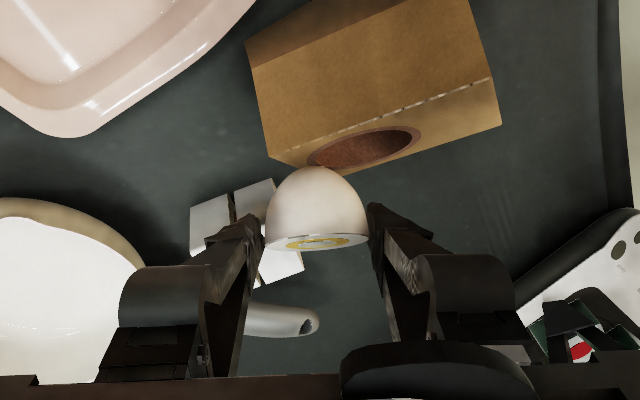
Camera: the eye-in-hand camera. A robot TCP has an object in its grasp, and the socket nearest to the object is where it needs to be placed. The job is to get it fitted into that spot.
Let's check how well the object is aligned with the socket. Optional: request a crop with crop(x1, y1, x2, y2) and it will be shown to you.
crop(150, 20, 500, 370)
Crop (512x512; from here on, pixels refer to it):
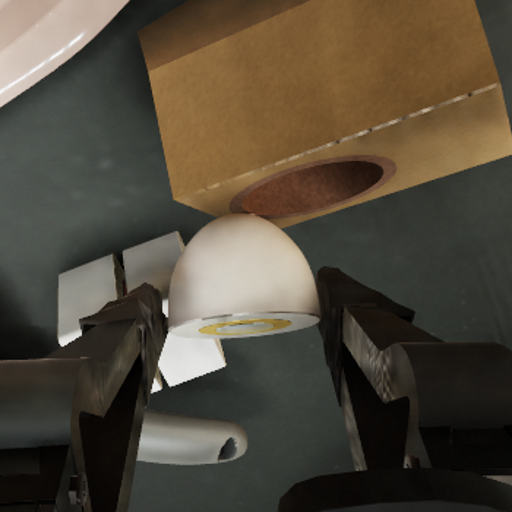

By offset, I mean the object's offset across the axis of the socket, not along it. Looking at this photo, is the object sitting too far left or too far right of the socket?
It's sitting too far left.

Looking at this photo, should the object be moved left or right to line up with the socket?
It should be moved right.

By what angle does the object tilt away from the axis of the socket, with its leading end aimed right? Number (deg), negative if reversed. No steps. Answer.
7

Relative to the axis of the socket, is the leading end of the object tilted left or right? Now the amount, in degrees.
7° right
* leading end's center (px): (236, 216)
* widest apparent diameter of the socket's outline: 145 px
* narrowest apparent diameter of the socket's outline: 42 px
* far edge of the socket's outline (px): (313, 209)
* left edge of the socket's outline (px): (242, 206)
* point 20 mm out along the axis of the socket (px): (329, 261)
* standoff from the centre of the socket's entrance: 3 mm
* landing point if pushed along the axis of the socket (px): (233, 206)
